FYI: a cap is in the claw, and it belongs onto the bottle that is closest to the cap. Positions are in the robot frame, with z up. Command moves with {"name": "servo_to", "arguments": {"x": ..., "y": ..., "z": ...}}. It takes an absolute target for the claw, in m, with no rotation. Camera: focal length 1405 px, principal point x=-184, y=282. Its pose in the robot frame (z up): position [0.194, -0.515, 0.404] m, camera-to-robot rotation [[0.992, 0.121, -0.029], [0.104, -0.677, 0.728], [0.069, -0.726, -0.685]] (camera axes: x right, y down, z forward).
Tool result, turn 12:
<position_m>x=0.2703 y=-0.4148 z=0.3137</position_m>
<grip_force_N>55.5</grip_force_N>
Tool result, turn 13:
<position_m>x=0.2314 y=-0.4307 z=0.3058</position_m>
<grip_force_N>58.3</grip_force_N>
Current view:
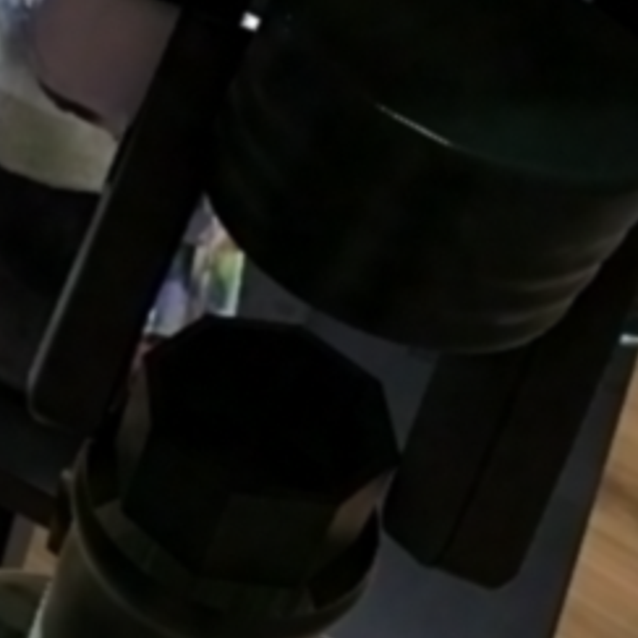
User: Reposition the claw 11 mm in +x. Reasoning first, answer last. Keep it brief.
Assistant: Now at x=0.2314 y=-0.4307 z=0.3058
Move by x=0.0110 y=0.0000 z=0.0000
x: 0.2314 + 0.0110 = 0.2424
y: -0.4307 + 0.0000 = -0.4307
z: 0.3058 + 0.0000 = 0.3058
Final answer: {"name": "servo_to", "arguments": {"x": 0.2424, "y": -0.4307, "z": 0.3058}}
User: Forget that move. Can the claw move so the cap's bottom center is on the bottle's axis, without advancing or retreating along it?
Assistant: {"name": "servo_to", "arguments": {"x": 0.2309, "y": -0.4265, "z": 0.3058}}
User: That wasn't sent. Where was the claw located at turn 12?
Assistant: x=0.2703 y=-0.4148 z=0.3137
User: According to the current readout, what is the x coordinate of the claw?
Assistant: 0.2314
